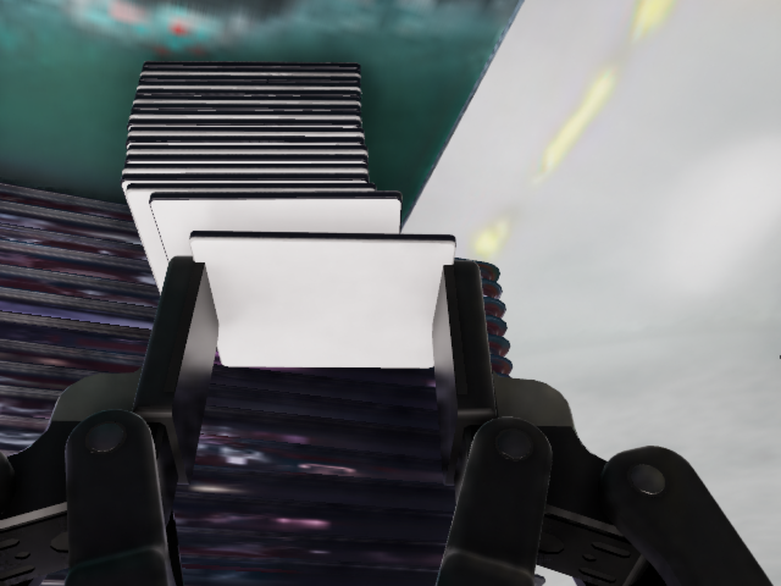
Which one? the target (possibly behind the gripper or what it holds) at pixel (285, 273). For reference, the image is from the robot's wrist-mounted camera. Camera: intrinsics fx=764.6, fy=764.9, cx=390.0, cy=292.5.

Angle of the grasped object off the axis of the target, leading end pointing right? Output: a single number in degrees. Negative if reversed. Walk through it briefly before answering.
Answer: Leading end at (326, 302)
10 mm back along its center line: (325, 344)
If it were straight, that would be at (325, 344)
The difference has a component of 0.6 px left
At about 5.13 px/mm, that's 0.6 / 5.13 = 0.1 mm
Its tail end leans asin(0.1 / 10) = 1° that way, so its leading end points right
Answer: 1

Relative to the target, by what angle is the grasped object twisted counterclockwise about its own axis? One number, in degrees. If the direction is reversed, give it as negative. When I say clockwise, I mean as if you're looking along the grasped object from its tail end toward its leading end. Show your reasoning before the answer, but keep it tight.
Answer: Across its leading end, its midline runs from (208, 301) to (443, 304)
Matched to the target, that would run from (208, 302) to (444, 302)
So it's rolled about 1° clockwise
Answer: -1

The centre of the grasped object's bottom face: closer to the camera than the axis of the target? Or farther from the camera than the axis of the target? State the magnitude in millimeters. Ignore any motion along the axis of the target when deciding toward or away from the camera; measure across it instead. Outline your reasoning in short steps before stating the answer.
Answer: Leading end at (326, 302), target at (285, 273)
Gap along the axis ≈ 8.9 mm
Pushed straight on, it lands at (327, 268)
Its miss has a component of 7.0 px closer to the camera
Scale that way ≈ 2.94 px/mm
Offset = 7.0 / 2.94 = 2.4 mm
Answer: 2.4 mm closer

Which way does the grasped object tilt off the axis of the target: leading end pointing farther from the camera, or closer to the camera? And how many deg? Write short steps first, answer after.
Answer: Leading end at (326, 302)
10 mm back along its center line: (325, 344)
If it were straight, that would be at (325, 344)
The difference has a component of 0.7 px farther from the camera
At about 2.79 px/mm, that's 0.7 / 2.79 = 0.3 mm
Its tail end leans asin(0.3 / 10) = 2° that way, so its leading end points closer to the camera
Answer: 2 deg closer

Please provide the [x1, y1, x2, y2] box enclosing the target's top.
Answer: [145, 197, 404, 334]

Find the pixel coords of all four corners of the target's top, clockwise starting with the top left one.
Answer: (145, 198), (404, 197), (396, 332), (190, 334)

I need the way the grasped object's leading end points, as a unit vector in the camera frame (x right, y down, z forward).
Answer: [-0.02, -0.82, 0.58]

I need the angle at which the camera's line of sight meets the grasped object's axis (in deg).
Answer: 55

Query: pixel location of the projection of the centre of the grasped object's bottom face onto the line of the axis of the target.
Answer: (283, 307)
